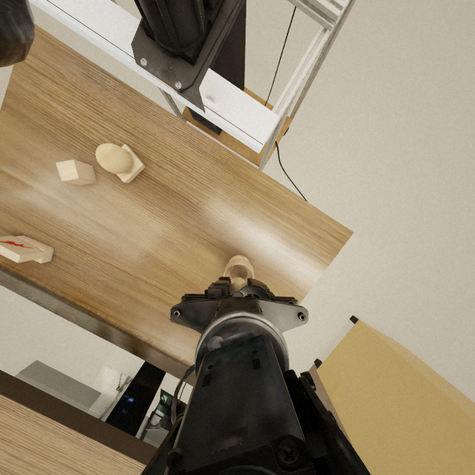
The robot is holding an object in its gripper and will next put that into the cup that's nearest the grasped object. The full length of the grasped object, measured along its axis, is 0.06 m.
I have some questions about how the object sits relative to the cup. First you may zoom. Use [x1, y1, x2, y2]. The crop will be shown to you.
[190, 240, 300, 350]
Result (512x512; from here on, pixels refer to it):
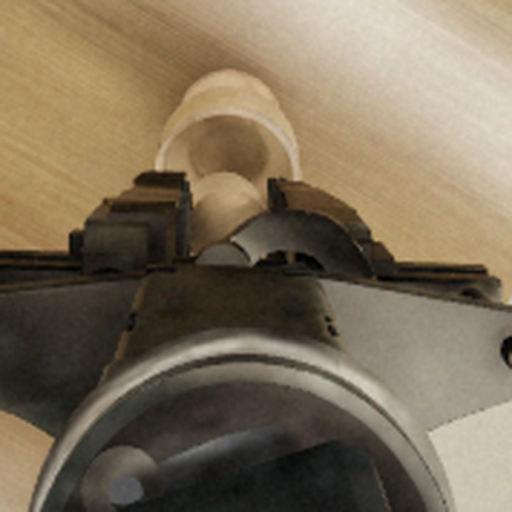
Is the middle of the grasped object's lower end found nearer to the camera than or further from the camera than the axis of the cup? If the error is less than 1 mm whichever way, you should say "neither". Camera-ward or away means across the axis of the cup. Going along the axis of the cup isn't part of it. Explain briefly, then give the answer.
Leading end at (223, 212), cup at (227, 177)
Gap along the axis ≈ 7.0 mm
Pushed straight in, it lands at (224, 202)
Its miss has a component of 25.6 px further from the camera
Scale that way ≈ 2.9 px/mm
Offset = 25.6 / 2.9 = 8.8 mm
Answer: further
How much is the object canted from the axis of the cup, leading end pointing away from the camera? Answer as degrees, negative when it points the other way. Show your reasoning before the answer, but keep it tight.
Leading end at (223, 212)
50 mm back along its center line: (228, 230)
If it were straight, that would be at (218, 312)
The difference has a component of 73.5 px nearer to the camera
At about 3.81 px/mm, that's 73.5 / 3.81 = 19.3 mm
Its tail end leans asin(19.3 / 50) = 23° that way, so its leading end points further from the camera
Answer: 23
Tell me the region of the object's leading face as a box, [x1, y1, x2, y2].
[184, 172, 263, 254]
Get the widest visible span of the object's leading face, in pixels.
83 px
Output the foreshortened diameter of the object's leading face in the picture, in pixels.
78 px
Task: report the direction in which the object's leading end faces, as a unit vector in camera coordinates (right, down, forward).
[-0.02, 0.24, 0.97]
